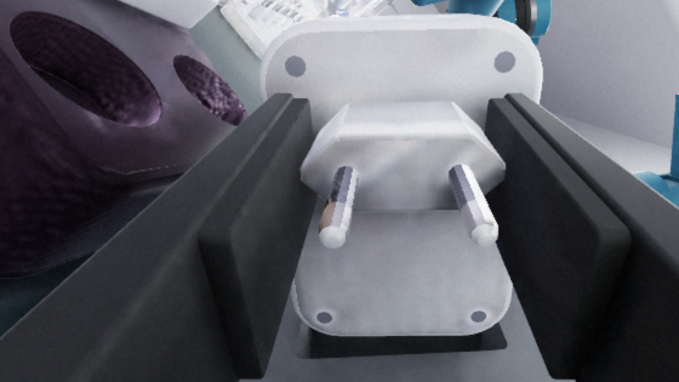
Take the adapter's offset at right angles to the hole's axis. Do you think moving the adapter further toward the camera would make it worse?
No
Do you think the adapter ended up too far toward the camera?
No
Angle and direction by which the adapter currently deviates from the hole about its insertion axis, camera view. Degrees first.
4° clockwise
